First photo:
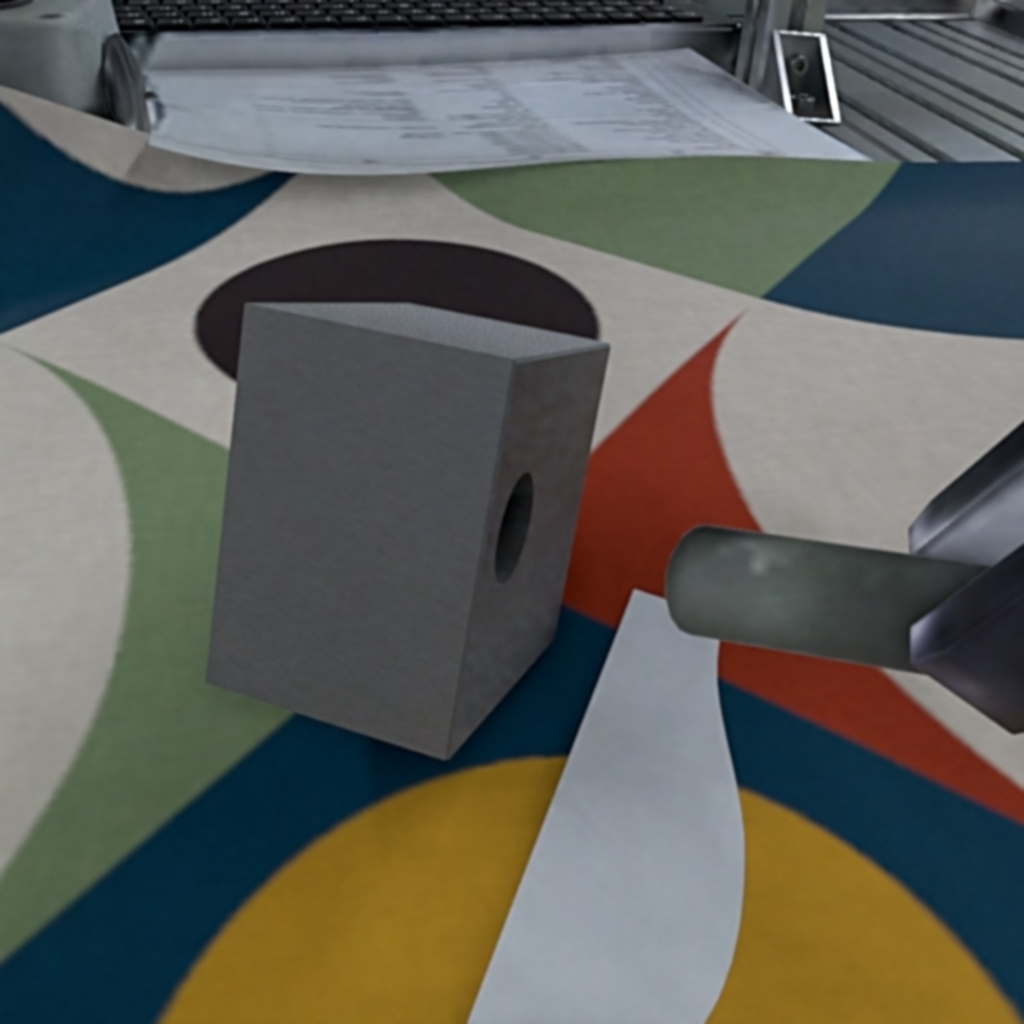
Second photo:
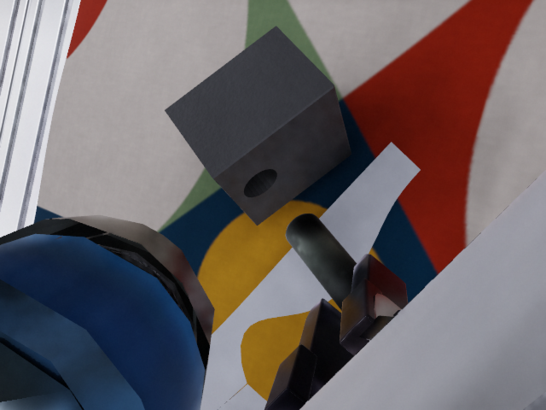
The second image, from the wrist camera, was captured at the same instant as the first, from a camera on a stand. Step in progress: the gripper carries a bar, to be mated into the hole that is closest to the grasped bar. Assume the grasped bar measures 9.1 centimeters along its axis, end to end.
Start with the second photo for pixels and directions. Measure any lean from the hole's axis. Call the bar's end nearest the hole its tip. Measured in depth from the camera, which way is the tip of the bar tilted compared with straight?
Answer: Away from the camera

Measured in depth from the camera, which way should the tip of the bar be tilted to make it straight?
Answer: Toward the camera

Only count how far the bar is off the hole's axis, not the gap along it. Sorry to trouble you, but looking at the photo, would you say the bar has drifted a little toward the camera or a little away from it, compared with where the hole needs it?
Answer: away
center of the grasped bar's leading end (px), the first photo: (666, 575)
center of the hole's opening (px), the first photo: (514, 528)
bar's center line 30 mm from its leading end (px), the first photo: (884, 609)
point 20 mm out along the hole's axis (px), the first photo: (646, 561)
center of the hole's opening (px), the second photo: (260, 183)
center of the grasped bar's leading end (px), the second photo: (296, 221)
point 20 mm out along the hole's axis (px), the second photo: (287, 218)
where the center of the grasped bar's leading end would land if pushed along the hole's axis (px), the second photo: (265, 182)
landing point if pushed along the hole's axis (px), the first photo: (517, 537)
